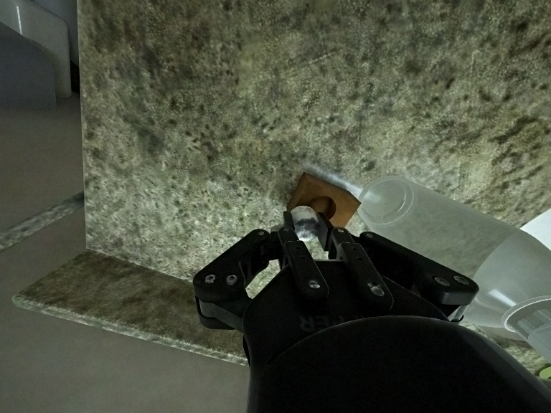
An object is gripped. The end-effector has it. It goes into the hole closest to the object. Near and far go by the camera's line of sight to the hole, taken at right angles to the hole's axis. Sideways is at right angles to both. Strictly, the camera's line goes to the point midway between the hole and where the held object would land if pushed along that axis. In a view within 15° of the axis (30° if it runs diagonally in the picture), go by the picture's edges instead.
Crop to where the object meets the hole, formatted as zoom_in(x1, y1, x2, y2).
zoom_in(250, 170, 360, 280)
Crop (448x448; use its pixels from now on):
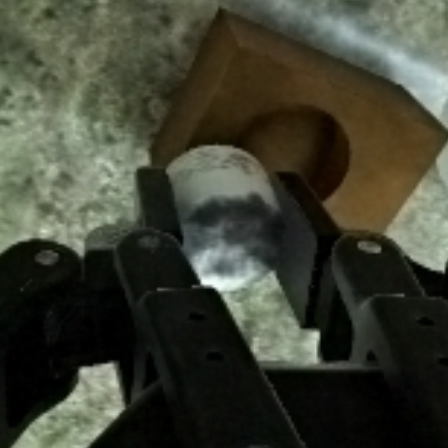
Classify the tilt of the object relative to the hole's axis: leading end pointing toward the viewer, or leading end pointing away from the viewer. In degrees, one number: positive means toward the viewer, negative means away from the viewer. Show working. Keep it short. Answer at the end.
Leading end at x=212, y=194
20 mm back along its center line: x=225, y=242
If it were straight, that would be at x=222, y=237
The difference has a component of 6.2 px away from the viewer
At about 3.74 px/mm, that's 6.2 / 3.74 = 1.7 mm
Its tail end leans asin(1.7 / 20) = 5° that way, so its leading end points toward the viewer
Final answer: +5
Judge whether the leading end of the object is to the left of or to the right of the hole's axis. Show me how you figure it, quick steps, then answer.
Leading end at x=212, y=194, hole at x=286, y=161
Gap along the axis ≈ 3.6 mm
Pushed straight in, it lands at x=210, y=187
Its miss has a component of 80.4 px to the left
Scale that way ≈ 4.0 px/mm
Offset = 80.4 / 4.0 = 20.1 mm
Final answer: Left
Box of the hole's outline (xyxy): [224, 103, 350, 214]
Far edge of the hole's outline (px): x=302, y=211
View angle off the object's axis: 35°
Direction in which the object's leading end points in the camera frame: [-0.01, -0.49, 0.87]
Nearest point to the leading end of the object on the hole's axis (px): x=290, y=167
